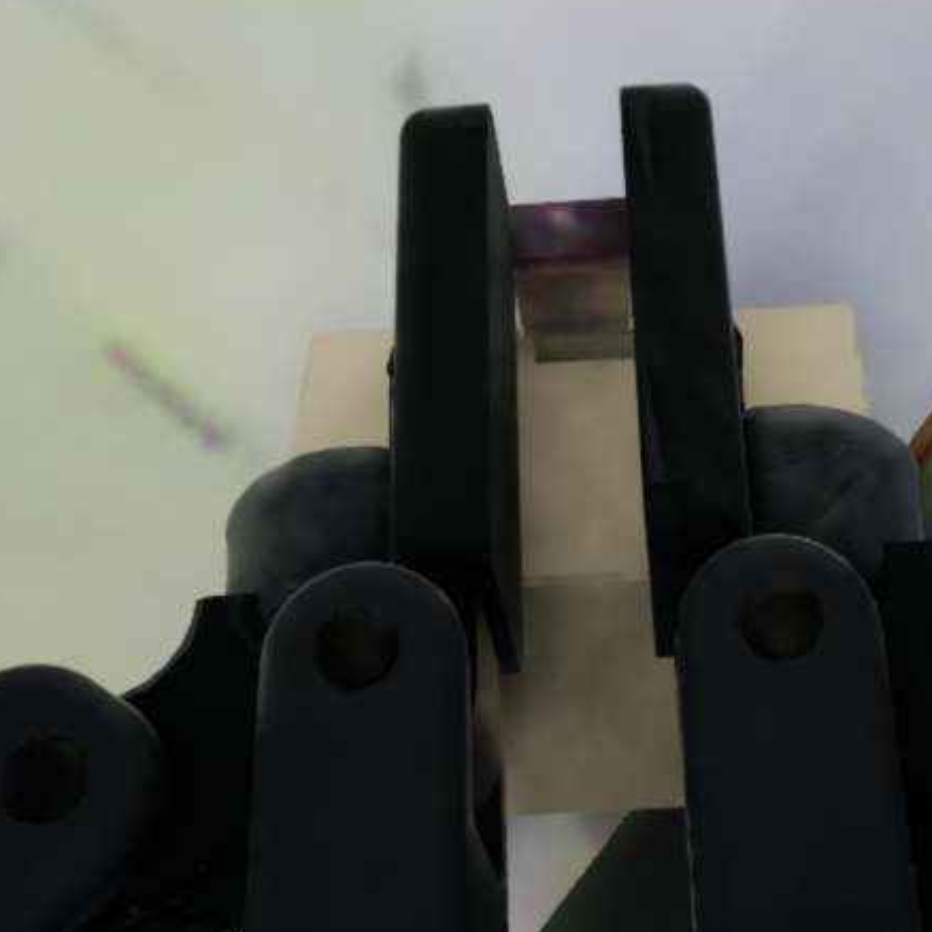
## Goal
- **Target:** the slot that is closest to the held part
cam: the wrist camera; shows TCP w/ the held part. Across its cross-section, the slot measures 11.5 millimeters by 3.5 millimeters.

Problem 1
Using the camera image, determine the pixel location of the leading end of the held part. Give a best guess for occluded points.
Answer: (576, 327)
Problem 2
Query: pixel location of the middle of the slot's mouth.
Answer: (596, 347)
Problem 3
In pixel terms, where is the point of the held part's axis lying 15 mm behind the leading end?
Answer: (570, 250)
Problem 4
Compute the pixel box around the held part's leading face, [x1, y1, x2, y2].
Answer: [520, 313, 632, 341]
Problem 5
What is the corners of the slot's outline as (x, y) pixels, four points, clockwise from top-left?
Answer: (533, 338), (659, 331), (660, 356), (532, 363)
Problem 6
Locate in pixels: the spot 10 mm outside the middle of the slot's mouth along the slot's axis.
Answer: (589, 260)
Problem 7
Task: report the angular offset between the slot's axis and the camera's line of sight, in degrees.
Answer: 49.0
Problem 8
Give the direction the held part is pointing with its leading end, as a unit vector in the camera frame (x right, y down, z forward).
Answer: [-0.01, 0.47, 0.88]
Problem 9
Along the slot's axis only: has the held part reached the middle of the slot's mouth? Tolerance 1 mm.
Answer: Yes
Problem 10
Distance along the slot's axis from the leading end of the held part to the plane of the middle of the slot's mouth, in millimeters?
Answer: 1 mm
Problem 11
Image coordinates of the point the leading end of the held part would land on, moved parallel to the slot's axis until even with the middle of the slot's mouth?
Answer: (577, 333)
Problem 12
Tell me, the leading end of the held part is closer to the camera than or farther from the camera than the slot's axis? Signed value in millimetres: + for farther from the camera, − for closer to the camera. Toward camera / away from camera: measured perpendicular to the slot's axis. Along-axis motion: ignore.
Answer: 2
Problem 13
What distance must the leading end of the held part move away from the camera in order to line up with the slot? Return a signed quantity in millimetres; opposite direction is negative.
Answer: -2
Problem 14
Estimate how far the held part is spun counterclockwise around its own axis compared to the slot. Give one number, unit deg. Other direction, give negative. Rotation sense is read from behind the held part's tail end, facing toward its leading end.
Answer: 2.6
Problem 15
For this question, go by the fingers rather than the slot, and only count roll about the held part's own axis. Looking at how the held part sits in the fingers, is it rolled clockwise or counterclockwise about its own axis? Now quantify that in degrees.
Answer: 1.2 deg counterclockwise
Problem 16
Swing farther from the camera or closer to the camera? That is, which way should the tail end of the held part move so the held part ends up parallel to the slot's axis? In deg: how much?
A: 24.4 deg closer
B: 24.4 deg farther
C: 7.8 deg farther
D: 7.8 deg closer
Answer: B
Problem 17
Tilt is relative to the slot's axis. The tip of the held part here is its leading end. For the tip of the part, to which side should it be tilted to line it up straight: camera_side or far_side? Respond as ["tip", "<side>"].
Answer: ["tip", "camera_side"]
